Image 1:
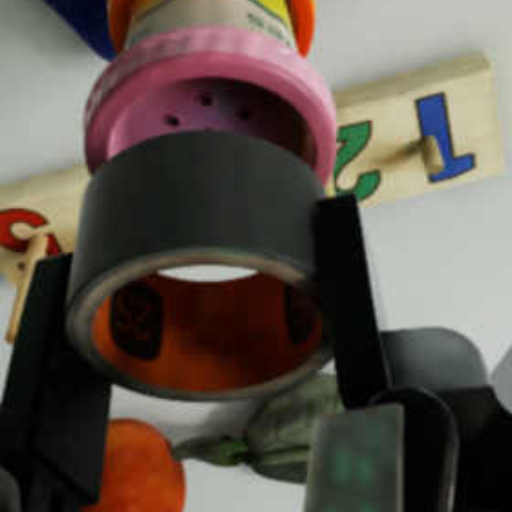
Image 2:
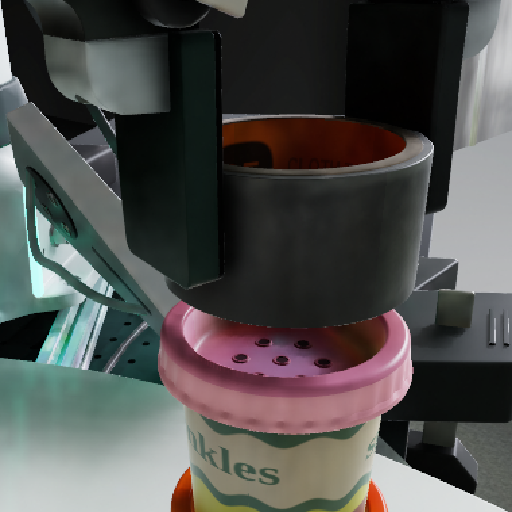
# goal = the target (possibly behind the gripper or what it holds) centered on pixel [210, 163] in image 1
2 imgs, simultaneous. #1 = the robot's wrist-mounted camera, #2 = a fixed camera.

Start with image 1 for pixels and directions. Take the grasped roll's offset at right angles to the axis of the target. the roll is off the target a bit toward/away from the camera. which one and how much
away, 4 mm
